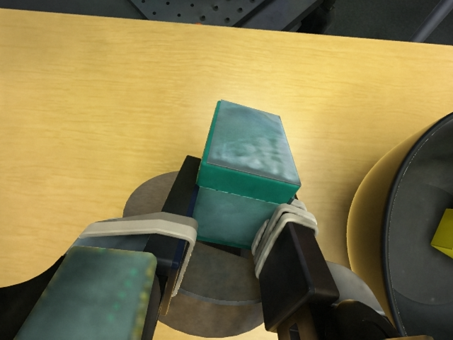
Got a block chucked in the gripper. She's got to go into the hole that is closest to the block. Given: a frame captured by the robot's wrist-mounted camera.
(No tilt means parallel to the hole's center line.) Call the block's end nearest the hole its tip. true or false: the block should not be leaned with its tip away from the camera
true
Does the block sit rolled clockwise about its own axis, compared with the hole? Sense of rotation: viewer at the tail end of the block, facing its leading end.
No
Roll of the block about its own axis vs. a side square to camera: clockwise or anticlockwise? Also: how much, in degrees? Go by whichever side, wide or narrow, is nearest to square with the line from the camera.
12 degrees anticlockwise
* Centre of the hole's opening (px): (220, 211)
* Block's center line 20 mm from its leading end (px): (236, 171)
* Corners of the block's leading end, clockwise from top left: (202, 167), (250, 179), (253, 252), (184, 239)
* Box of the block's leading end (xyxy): [184, 167, 253, 252]
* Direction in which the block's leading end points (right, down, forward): [-0.25, 0.72, 0.65]
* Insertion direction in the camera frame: [-0.28, 0.87, 0.41]
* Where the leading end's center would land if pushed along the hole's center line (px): (220, 214)
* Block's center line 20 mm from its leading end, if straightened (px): (237, 163)
